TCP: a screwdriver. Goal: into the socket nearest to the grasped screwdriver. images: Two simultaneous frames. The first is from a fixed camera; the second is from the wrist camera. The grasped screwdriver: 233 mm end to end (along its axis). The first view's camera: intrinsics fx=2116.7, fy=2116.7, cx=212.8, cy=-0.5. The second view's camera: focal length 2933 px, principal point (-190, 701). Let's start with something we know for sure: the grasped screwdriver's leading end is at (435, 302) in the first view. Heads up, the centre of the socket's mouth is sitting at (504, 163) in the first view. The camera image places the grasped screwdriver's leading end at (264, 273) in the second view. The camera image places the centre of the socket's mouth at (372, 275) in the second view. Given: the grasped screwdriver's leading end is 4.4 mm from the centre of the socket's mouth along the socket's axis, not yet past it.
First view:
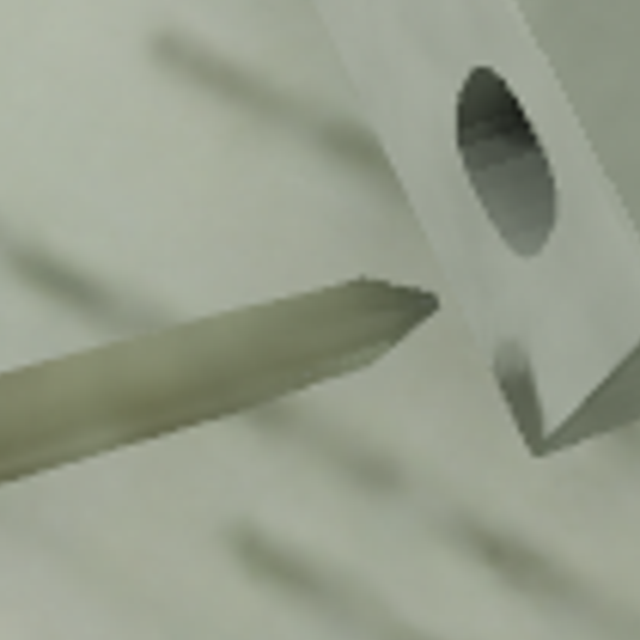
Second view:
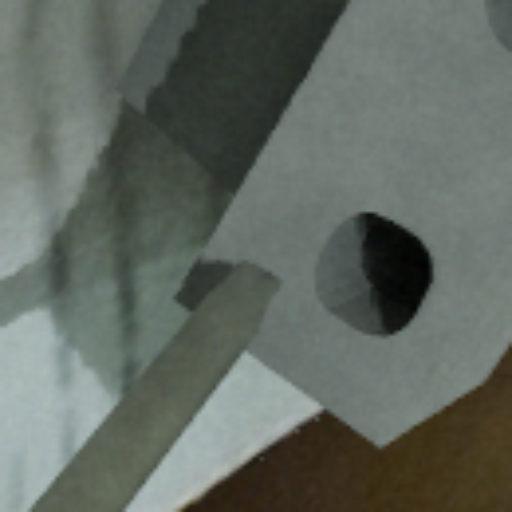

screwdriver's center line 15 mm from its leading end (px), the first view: (217, 365)
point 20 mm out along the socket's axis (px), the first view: (187, 268)
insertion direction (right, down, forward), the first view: [0.91, -0.26, 0.31]
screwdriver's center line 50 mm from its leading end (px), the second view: (127, 448)
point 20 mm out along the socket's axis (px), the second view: (293, 313)
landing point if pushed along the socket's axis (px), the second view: (282, 265)
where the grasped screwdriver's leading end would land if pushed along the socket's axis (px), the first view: (499, 279)

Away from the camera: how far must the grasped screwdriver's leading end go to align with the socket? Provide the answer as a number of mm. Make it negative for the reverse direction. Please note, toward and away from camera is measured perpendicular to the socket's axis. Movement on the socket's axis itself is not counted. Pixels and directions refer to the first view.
-6

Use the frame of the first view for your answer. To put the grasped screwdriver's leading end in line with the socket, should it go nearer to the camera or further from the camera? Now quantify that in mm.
nearer, 6 mm

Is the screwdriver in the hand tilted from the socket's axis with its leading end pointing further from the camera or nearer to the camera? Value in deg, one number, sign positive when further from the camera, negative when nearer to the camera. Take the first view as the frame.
+11

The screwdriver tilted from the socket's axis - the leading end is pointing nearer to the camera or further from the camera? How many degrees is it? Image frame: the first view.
further, 11°

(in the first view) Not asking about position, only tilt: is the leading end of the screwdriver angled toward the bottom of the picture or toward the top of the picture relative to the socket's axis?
down

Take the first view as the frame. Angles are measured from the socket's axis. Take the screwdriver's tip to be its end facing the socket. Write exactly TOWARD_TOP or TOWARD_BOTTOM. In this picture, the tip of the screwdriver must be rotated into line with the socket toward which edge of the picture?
TOWARD_TOP

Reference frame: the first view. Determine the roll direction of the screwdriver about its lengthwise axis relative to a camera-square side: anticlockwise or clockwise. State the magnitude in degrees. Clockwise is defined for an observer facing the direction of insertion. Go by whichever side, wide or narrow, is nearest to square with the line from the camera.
Hard to tell from this view: somewhere between 1° clockwise and 31° anticlockwise. I'd look again from closer, or from another side.
